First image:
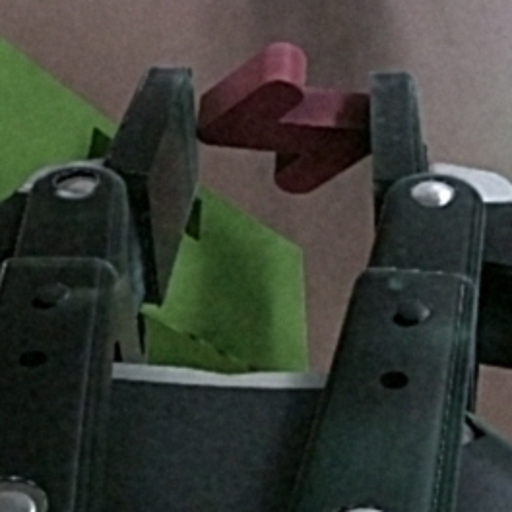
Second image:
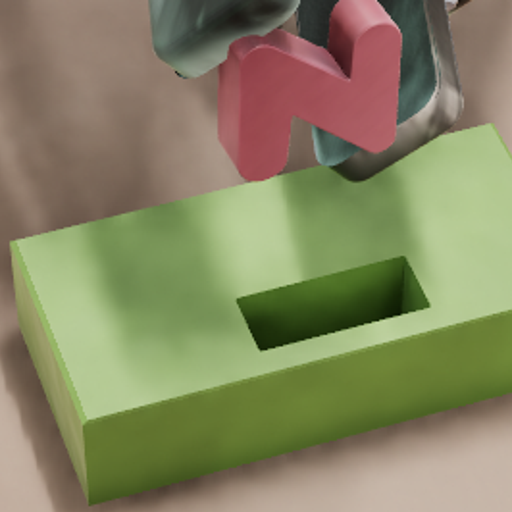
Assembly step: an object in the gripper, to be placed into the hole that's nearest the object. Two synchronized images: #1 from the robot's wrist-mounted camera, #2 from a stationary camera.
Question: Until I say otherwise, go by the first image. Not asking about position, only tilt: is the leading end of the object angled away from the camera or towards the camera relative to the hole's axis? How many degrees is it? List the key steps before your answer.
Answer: Leading end at (246, 151)
20 mm back along its center line: (324, 96)
If it were straight, that would be at (331, 90)
The difference has a component of 8.0 px towards the camera
At about 2.61 px/mm, that's 8.0 / 2.61 = 3.1 mm
Its rear end leans asin(3.1 / 20) = 9° that way, so its leading end points away from the camera
Final answer: Away, 9°
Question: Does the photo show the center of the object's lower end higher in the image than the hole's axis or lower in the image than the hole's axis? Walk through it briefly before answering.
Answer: Leading end at (246, 151), hole at (146, 185)
Gap along the axis ≈ 24.8 mm
Pushed straight in, it lands at (152, 216)
Its miss has a component of 29.5 px down in the image
Scale that way ≈ 5.49 px/mm
Offset = 29.5 / 5.49 = 5.4 mm
Final answer: Lower
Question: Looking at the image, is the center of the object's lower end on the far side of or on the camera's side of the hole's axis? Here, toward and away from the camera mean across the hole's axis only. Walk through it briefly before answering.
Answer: The first image: leading end at (246, 151), hole at (146, 185)
The second image: leading end at (306, 154), hole at (333, 302)
Let g be the gap along the axis, d the offset away from the first image's camera, and s the offset downward in the first image
s ≈ 5.4 mm
In the first image it looks 17.2 mm out along the axis: 0.8 g + 0.59 d - 0.01 s = 17.2
In the second image it looks 20.9 mm out along the axis: 0.68 g - 0.72 d + 0.14 s = 20.9
Solving: g = 24.9 mm, d = -4.5 mm
Final answer: Camera's side
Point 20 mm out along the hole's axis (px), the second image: (335, 206)
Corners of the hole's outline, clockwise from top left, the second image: (234, 298), (404, 255), (431, 307), (259, 352)
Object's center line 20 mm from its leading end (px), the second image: (311, 33)
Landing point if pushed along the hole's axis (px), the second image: (304, 274)
